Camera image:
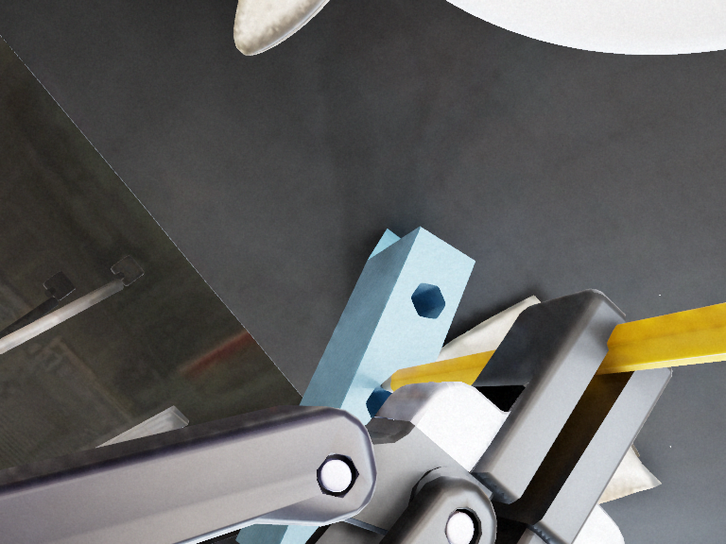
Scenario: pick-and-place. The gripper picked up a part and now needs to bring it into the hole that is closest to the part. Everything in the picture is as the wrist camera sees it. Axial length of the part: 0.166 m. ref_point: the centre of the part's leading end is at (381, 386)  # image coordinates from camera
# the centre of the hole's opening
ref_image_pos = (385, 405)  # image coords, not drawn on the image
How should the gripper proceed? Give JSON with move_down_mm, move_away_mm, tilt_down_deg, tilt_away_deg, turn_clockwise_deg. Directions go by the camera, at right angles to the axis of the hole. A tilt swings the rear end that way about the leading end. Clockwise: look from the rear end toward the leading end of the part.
{"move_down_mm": 5.8, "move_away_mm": 0.5, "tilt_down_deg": 0, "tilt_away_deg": -1, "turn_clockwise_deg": 0}
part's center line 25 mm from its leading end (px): (421, 379)
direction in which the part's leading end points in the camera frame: [-0.39, 0.23, 0.89]
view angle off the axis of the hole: 24 deg
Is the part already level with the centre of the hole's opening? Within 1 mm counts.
yes
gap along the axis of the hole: 0.6 mm
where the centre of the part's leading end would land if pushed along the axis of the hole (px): (380, 386)
